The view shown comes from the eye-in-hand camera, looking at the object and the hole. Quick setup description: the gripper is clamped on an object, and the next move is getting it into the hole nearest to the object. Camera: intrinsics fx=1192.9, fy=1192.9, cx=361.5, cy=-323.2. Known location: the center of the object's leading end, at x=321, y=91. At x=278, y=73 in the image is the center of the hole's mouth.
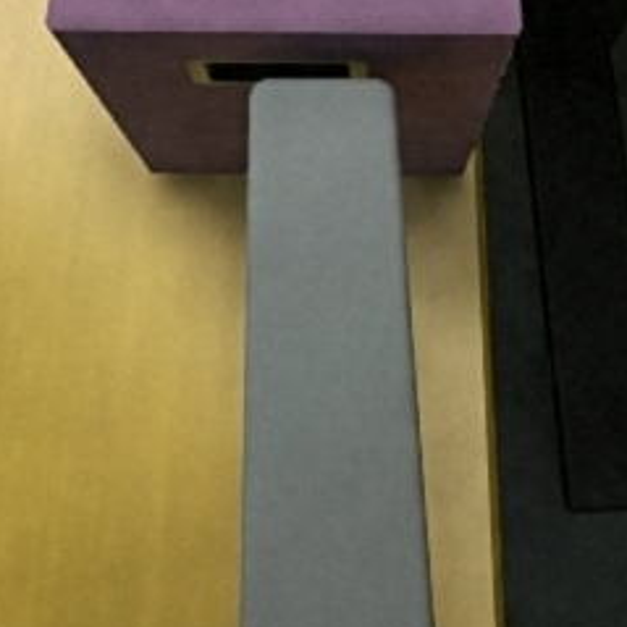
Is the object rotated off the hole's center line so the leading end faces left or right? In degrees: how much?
left, 2°

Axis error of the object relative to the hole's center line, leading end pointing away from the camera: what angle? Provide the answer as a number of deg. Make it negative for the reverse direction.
16

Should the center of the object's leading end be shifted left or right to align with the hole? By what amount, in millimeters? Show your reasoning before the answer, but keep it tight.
Leading end at x=321, y=91, hole at x=278, y=73
Gap along the axis ≈ 3.3 mm
Pushed straight in, it lands at x=322, y=61
Its miss has a component of 43.2 px right
Scale that way ≈ 8.51 px/mm
Offset = 43.2 / 8.51 = 5.1 mm
=> left, 5.1 mm

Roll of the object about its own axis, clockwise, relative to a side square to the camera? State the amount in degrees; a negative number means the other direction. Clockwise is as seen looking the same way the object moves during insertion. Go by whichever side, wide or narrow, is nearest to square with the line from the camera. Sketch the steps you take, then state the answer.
Across its leading end, its midline runs from x=253, y=95 to x=388, y=86
Square to the camera, that would run from x=253, y=93 to x=388, y=88
So it's rolled about 3° counterclockwise
=> -3

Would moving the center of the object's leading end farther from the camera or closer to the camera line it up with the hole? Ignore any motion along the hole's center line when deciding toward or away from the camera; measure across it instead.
farther
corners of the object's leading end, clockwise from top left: x=249, y=77, x=387, y=68, x=389, y=104, x=257, y=113
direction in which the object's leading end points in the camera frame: [-0.05, -0.65, 0.76]
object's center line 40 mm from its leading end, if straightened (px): x=310, y=519
